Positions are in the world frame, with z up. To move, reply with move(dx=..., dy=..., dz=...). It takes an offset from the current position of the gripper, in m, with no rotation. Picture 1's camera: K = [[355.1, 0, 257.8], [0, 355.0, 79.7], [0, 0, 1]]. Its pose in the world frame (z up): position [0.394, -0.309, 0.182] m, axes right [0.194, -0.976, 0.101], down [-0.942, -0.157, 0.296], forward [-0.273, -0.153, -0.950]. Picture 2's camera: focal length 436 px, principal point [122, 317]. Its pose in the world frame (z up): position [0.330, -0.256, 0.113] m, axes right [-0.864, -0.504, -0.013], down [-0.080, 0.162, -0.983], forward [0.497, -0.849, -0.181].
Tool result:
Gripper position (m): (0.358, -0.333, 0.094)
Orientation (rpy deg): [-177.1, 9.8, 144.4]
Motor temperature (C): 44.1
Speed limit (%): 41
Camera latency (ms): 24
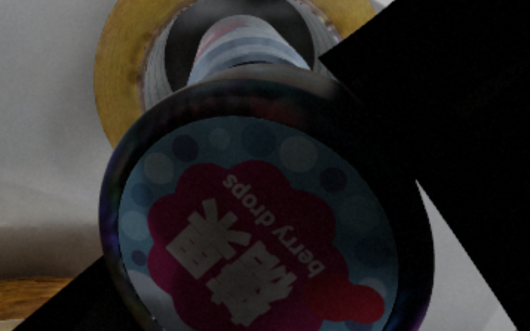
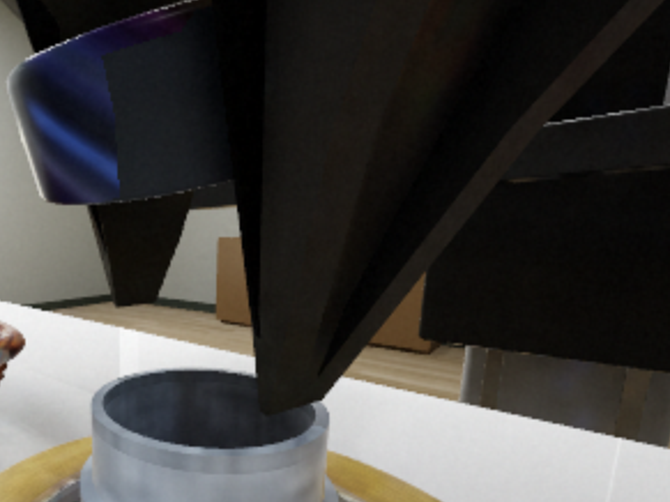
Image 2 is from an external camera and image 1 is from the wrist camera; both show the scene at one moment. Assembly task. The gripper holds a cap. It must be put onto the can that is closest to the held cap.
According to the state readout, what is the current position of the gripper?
(0.358, -0.333, 0.094)
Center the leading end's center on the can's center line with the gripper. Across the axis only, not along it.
move(dx=-0.002, dy=-0.002, dz=0.000)
